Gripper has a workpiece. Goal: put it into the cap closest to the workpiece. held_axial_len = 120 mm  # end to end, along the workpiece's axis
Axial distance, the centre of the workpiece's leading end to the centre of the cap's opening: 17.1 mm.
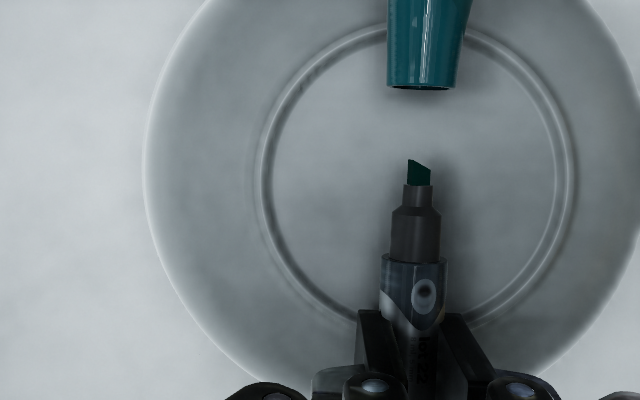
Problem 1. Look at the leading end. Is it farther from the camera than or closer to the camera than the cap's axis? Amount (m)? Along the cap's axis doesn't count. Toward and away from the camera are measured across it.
Hard to tell from this view: probably between 0.008 m closer and 0.007 m farther. A closer look or another angle would help.
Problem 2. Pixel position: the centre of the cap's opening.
(420, 87)
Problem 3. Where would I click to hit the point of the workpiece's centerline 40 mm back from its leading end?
(407, 320)
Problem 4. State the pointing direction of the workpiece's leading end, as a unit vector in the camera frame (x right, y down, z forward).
[0.04, -0.99, -0.10]
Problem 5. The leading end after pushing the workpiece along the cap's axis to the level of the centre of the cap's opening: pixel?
(420, 88)
